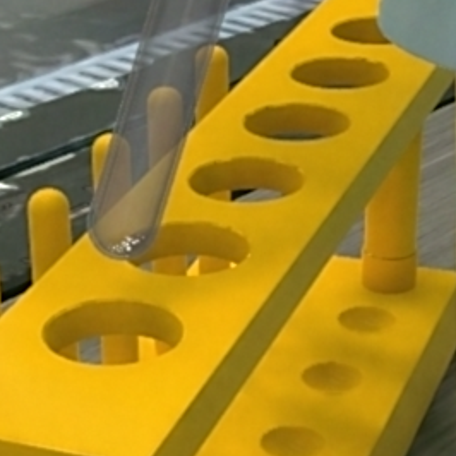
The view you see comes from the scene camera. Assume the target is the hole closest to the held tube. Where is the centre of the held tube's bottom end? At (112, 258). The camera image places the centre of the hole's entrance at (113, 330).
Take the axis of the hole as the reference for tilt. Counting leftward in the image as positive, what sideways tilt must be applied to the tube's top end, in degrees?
19.6°
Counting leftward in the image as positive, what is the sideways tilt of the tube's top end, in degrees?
-19.6°
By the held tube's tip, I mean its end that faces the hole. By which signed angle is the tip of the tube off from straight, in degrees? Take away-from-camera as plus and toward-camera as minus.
-29.1°
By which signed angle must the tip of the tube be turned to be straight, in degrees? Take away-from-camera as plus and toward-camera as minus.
+29.1°
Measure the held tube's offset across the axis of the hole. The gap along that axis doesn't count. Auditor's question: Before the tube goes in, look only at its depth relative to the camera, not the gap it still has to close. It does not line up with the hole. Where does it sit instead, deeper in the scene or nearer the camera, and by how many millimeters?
Deeper in the scene, 10.3 mm
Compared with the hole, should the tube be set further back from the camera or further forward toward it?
Further forward
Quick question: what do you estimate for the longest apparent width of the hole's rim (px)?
140 px
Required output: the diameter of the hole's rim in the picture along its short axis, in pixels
65 px
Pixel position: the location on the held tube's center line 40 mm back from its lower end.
(185, 18)
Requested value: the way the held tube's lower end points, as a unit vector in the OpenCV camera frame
[-0.29, 0.96, -0.01]
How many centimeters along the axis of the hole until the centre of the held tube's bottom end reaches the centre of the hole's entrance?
0.73 cm
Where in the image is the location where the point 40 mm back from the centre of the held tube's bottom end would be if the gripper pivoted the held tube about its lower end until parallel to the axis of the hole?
(100, 12)
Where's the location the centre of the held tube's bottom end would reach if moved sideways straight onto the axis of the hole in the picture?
(111, 287)
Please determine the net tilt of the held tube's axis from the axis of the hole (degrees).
34.7°
